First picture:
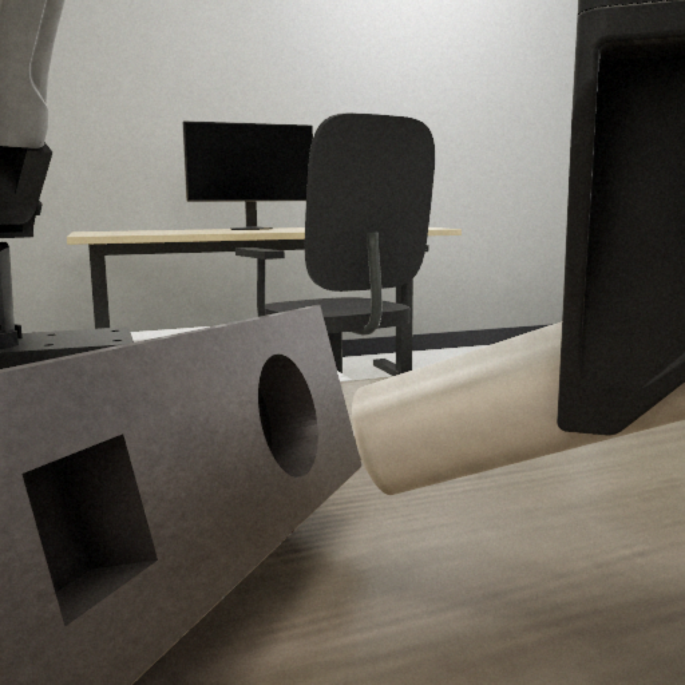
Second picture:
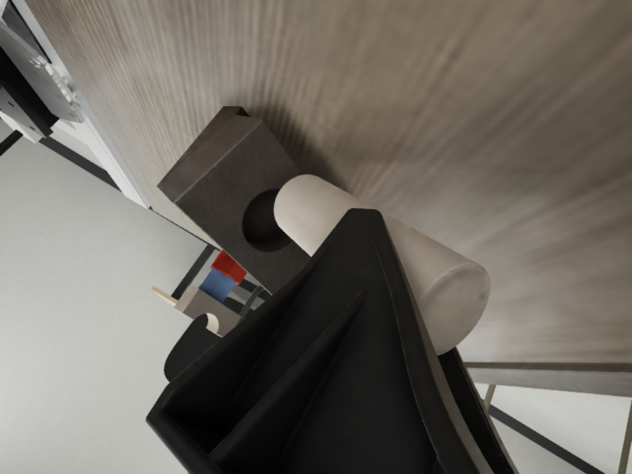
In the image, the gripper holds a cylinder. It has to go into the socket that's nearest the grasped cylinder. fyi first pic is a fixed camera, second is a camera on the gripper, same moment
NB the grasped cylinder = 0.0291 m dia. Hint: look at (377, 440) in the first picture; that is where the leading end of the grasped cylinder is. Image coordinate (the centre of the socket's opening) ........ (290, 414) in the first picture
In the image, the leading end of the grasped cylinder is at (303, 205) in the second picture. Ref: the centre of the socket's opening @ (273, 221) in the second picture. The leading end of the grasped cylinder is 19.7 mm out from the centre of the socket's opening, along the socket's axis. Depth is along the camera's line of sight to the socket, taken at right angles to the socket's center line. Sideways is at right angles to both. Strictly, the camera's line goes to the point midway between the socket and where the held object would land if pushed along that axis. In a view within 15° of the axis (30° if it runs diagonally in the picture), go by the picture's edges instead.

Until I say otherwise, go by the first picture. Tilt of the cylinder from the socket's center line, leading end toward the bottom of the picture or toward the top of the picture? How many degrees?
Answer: down, 5.4°
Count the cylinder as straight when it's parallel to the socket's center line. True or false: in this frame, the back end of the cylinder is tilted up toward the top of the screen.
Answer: True
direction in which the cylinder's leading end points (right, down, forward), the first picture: [-0.88, 0.31, 0.36]
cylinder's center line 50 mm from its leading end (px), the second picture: (367, 251)
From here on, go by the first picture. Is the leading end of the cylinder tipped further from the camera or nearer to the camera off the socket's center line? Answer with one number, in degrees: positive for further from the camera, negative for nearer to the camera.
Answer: 1.4
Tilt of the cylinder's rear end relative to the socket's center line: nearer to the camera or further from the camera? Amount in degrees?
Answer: nearer, 1.4°
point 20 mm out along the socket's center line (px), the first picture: (359, 400)
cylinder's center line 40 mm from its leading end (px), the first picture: (525, 396)
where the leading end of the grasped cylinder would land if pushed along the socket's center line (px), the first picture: (310, 452)
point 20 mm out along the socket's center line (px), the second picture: (292, 233)
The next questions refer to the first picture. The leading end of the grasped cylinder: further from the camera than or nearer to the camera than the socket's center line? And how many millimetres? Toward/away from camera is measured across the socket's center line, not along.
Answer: further, 8 mm
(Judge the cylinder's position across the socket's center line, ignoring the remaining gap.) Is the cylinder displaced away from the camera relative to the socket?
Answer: Yes
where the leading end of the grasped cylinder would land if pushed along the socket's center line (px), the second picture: (283, 195)
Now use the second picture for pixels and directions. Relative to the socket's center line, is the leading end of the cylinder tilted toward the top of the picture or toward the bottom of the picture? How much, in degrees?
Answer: up, 5.4°
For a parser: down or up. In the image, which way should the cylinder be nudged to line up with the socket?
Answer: down
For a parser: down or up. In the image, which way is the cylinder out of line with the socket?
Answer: up
